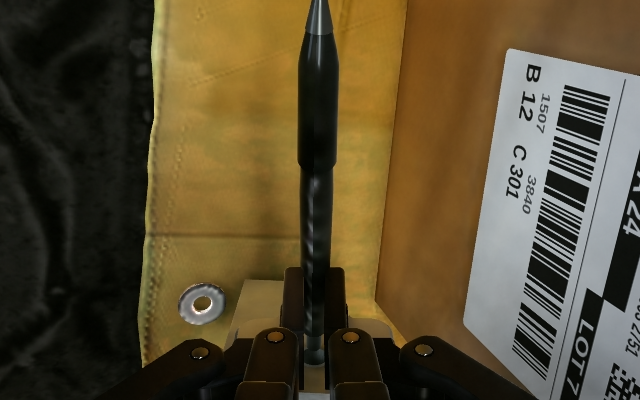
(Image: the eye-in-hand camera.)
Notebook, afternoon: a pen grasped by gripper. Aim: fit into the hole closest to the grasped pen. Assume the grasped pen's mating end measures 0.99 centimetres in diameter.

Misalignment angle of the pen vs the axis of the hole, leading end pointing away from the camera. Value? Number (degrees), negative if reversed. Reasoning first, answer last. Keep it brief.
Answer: If it were straight, the pen would be seen about 54° from end-on
It's seen about 32° from end-on
Its back end leans 54 - 32 = 22° toward the camera, so its leading end points away from the camera
So: 22
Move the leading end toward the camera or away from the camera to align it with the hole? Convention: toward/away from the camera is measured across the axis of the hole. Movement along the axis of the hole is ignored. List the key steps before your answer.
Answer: Leading end at [313, 344], hole at [314, 356]
Gap along the axis ≈ 2.5 mm
Pushed straight in, it lands at [313, 349]
Its miss has a component of 6.7 px away from the camera
Scale that way ≈ 1.6 px/mm
Offset = 6.7 / 1.6 = 4.2 mm
So: Toward
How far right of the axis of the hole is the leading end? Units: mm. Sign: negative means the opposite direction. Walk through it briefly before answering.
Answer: Leading end at [313, 344], hole at [314, 356]
Gap along the axis ≈ 2.5 mm
Pushed straight in, it lands at [313, 349]
Its miss has a component of 0.6 px left
Scale that way ≈ 2.56 px/mm
Offset = 0.6 / 2.56 = 0.2 mm
So: -0.2
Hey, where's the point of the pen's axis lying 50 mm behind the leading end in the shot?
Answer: [315, 262]
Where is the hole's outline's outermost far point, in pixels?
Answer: [314, 347]
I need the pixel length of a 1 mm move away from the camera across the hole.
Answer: 1.6
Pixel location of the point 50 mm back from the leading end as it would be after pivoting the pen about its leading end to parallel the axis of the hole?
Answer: [317, 228]
